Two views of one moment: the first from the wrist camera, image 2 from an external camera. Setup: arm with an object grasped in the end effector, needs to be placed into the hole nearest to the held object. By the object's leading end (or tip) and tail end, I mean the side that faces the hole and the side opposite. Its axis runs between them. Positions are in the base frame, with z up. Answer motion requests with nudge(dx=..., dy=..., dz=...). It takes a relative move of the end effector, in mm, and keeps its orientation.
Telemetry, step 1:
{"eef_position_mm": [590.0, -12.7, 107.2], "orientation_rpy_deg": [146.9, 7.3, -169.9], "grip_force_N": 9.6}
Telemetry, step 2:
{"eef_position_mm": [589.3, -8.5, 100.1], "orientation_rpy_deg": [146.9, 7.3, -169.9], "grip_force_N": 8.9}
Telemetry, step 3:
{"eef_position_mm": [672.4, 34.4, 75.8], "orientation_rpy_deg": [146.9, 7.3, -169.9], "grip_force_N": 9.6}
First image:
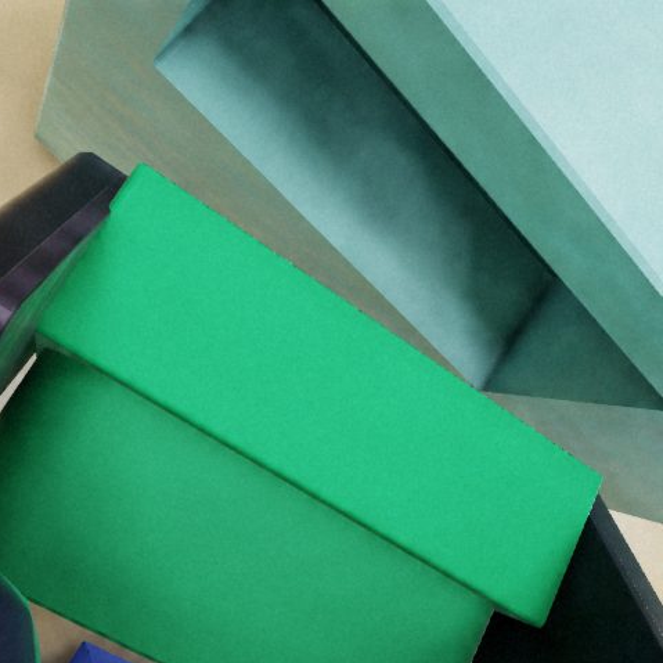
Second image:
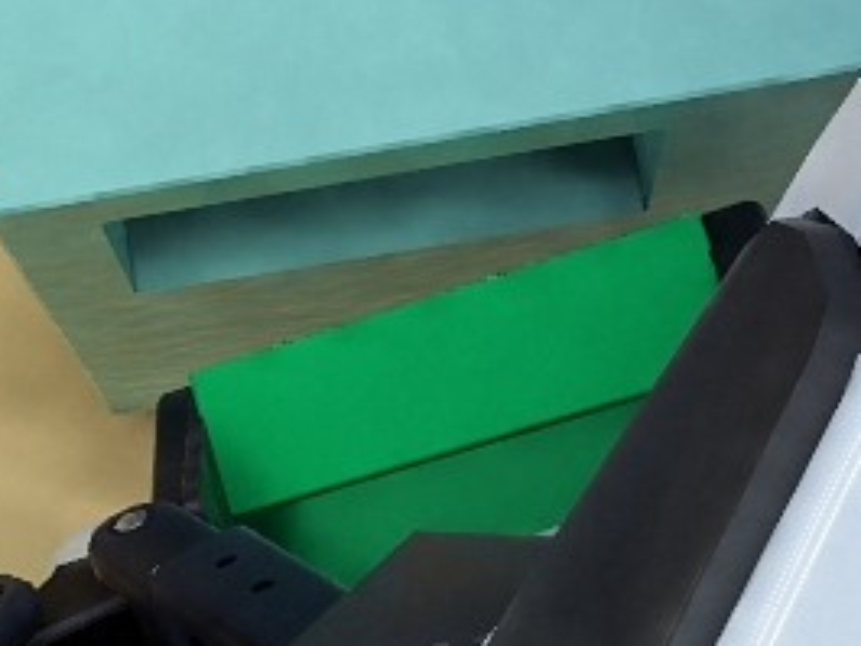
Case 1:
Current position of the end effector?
[672.4, 34.4, 75.8]
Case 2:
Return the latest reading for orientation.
[146.9, 7.3, -169.9]
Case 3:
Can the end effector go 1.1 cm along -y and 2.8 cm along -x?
nudge(dx=-28.0, dy=-11.0, dz=0.0)
